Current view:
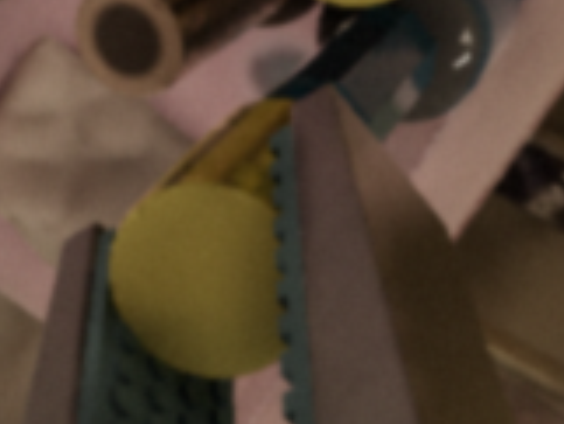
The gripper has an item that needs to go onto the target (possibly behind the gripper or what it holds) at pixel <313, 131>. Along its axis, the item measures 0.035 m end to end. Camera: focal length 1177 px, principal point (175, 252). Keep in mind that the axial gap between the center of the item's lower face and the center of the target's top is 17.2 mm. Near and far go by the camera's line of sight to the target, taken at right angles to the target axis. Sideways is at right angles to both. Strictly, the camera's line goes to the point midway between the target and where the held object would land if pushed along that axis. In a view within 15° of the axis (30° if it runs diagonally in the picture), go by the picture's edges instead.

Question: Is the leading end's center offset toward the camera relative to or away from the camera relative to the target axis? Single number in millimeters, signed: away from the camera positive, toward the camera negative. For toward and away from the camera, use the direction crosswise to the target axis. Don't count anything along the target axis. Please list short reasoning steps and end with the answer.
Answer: Leading end at (280, 181), target at (313, 131)
Gap along the axis ≈ 17.2 mm
Pushed straight on, it lands at (330, 128)
Its miss has a component of 13.5 px toward the camera
Scale that way ≈ 6.44 px/mm
Offset = 13.5 / 6.44 = 2.1 mm
Final answer: -2.1
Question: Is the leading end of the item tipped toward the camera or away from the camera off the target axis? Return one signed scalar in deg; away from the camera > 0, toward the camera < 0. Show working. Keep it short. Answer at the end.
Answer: Leading end at (280, 181)
30 mm back along its center line: (220, 265)
If it were straight, that would be at (168, 302)
The difference has a component of 55.9 px toward the camera
At about 7.45 px/mm, that's 55.9 / 7.45 = 7.5 mm
Its tail end leans asin(7.5 / 30) = 14° that way, so its leading end points away from the camera
Final answer: 14
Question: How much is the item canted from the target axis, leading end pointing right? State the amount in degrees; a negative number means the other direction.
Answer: -2
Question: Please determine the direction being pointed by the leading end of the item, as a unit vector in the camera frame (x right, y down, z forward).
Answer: [0.28, -0.33, 0.90]
